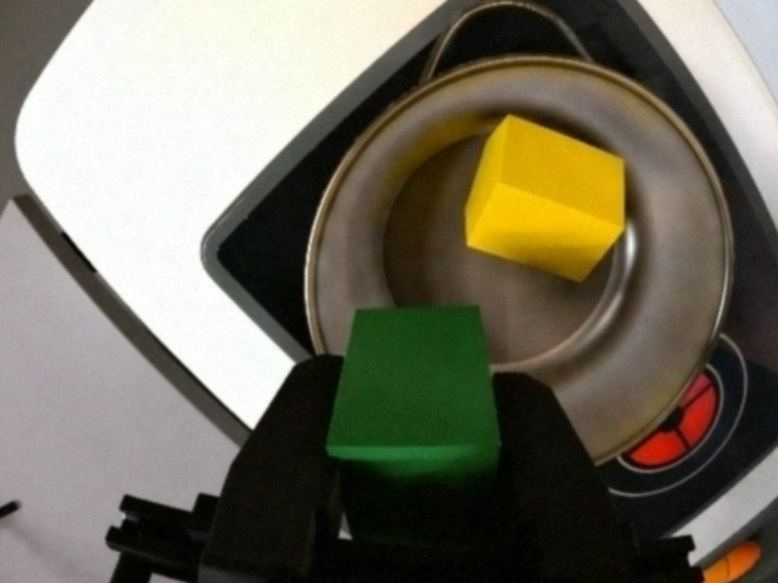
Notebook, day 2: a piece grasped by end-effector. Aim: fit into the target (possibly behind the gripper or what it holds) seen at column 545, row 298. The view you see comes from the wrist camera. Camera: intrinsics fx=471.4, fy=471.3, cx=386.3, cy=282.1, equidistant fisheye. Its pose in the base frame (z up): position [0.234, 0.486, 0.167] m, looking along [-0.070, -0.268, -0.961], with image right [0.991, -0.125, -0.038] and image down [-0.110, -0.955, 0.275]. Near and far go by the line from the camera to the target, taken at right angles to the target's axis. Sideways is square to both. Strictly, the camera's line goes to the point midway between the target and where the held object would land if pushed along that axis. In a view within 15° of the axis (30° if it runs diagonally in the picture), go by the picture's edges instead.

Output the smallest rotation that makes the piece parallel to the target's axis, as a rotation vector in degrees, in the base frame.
[-14, 4, 0]
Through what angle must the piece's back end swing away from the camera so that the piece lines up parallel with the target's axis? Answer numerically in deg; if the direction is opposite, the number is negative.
-13
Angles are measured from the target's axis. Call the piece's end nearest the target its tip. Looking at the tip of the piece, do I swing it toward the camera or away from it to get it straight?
Away
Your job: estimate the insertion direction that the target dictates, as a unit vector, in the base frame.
[0.00, 0.00, -1.00]
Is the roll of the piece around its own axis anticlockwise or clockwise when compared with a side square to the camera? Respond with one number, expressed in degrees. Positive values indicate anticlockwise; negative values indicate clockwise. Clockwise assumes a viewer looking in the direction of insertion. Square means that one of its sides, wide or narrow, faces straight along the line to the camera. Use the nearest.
+3
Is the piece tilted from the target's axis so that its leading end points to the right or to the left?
right
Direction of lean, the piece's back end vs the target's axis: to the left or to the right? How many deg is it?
left, 8°
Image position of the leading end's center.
[420, 374]
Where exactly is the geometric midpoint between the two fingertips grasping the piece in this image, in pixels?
[419, 396]
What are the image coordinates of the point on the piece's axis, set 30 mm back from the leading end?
[417, 479]
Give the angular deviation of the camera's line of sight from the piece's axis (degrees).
42°
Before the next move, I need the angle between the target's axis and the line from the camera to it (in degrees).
25°
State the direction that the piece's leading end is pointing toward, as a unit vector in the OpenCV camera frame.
[0.07, -0.51, 0.86]
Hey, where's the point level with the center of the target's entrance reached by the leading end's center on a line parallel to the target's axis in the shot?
[418, 353]
